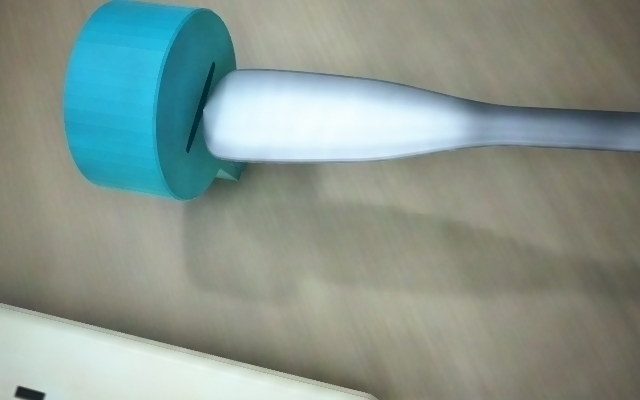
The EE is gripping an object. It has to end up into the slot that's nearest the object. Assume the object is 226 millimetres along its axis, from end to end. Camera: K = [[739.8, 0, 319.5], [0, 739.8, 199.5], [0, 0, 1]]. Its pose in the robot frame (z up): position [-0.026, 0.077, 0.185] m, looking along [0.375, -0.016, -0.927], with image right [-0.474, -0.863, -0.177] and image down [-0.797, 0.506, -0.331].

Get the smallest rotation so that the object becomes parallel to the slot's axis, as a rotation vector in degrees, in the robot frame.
[2, -2, -3]
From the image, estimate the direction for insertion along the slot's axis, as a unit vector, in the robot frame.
[0.67, 0.74, 0.00]
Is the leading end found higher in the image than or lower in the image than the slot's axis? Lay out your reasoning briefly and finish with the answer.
Leading end at (204, 111), slot at (201, 106)
Gap along the axis ≈ 3.0 mm
Pushed straight in, it lands at (192, 109)
Its miss has a component of 3.7 px down in the image
Scale that way ≈ 4.38 px/mm
Offset = 3.7 / 4.38 = 0.8 mm
Answer: lower
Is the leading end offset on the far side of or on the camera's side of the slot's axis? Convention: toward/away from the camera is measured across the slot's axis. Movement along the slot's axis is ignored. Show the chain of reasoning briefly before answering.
Leading end at (204, 111), slot at (201, 106)
Gap along the axis ≈ 3.0 mm
Pushed straight in, it lands at (192, 109)
Its miss has a component of 8.2 px towards the camera
Scale that way ≈ 1.82 px/mm
Offset = 8.2 / 1.82 = 4.5 mm
Answer: camera's side
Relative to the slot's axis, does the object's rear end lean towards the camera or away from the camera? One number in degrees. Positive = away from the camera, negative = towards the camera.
-1
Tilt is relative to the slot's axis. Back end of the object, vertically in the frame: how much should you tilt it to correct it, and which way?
3°, down
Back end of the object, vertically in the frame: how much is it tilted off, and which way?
3°, up
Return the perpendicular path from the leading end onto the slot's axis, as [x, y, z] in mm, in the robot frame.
[1.9, -1.7, -3.8]
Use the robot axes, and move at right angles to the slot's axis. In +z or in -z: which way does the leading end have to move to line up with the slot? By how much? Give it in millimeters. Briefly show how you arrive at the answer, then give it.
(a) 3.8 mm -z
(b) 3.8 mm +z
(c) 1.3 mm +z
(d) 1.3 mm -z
Move down in the image ≈ -0.9 mm, along [-0.68, 0.62, -0.39]
Move away from the camera ≈ 4.5 mm, along [0.29, -0.26, -0.92]
z: -0.9 × -0.39 + 4.5 × -0.92 = -3.8 mm
Answer: a
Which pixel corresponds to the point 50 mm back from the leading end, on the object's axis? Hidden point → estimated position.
(425, 128)
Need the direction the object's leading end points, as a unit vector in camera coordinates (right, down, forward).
[-0.96, -0.10, 0.27]
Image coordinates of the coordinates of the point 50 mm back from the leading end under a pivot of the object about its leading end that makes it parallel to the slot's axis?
(424, 142)
